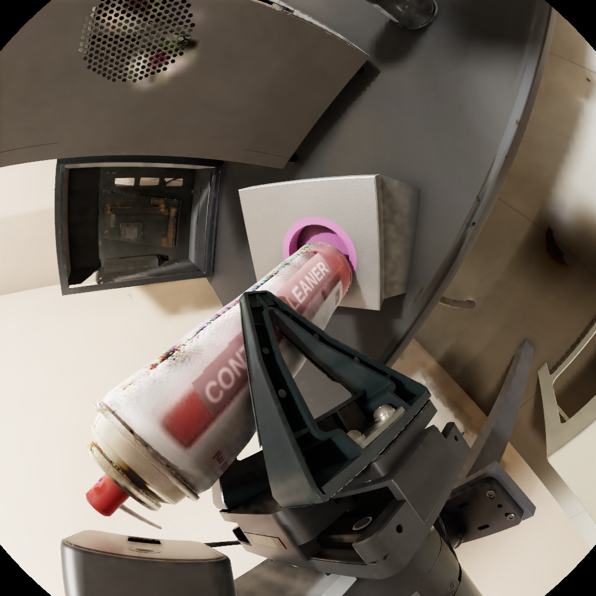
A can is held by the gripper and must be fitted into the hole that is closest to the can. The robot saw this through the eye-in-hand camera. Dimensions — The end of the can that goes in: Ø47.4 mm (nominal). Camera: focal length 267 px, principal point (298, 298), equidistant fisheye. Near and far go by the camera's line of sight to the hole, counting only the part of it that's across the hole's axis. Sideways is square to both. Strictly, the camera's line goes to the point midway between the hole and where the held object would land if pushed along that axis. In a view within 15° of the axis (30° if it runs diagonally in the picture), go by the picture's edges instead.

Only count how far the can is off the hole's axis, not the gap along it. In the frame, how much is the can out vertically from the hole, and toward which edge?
10.1 mm, toward the bottom edge
